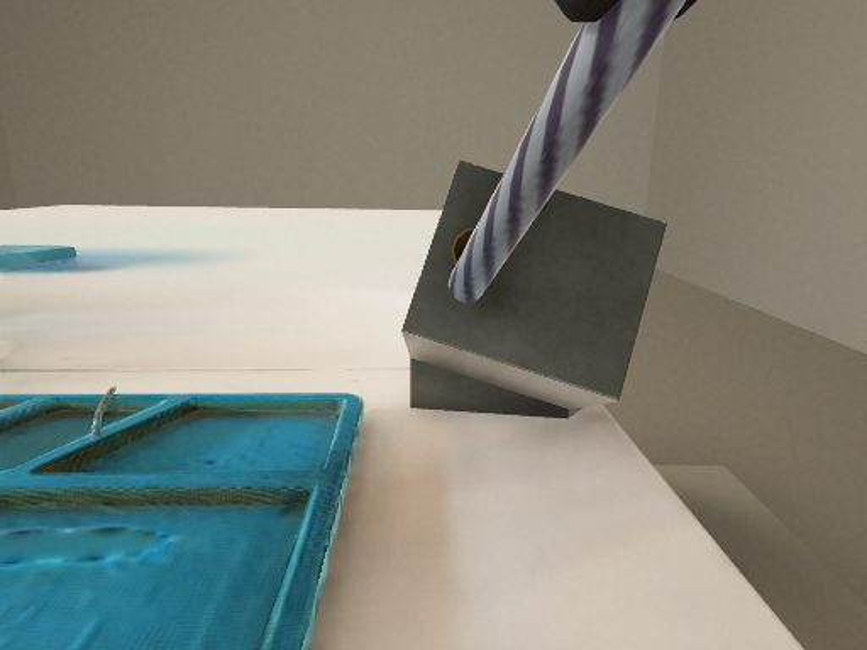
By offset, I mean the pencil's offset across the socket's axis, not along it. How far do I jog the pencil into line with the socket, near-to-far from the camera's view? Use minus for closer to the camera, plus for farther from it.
+9 mm
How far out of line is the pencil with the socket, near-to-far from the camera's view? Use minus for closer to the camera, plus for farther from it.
-9 mm
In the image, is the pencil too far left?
Yes
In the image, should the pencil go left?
No
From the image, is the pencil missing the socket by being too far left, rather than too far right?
Yes
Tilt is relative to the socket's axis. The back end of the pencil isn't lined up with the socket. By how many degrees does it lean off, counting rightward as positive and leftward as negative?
+9°
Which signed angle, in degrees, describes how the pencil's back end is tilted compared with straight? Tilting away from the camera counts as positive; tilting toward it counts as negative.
+12°
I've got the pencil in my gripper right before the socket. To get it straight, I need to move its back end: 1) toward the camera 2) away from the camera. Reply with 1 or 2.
1
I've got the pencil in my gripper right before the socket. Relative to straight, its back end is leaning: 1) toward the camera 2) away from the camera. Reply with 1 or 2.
2
